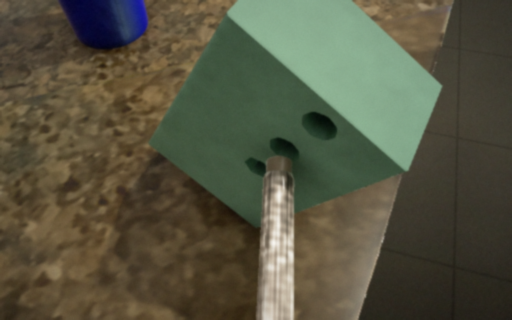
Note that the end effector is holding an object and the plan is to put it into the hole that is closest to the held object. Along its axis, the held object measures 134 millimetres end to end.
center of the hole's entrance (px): [284, 149]
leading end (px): [279, 158]
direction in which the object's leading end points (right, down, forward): [0.05, -0.93, 0.36]
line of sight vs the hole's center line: 57°
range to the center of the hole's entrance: 13.9 cm
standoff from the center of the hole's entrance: 2.9 mm
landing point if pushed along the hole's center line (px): [283, 152]
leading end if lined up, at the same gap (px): [280, 155]

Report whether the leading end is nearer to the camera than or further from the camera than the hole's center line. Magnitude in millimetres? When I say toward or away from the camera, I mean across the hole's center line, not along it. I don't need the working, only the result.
1.8 mm further

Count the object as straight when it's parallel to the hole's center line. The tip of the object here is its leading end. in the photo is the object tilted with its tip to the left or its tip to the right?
left

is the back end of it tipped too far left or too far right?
right

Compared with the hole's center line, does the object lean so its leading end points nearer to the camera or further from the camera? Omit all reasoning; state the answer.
nearer

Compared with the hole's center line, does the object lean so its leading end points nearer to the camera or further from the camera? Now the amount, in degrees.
7° nearer
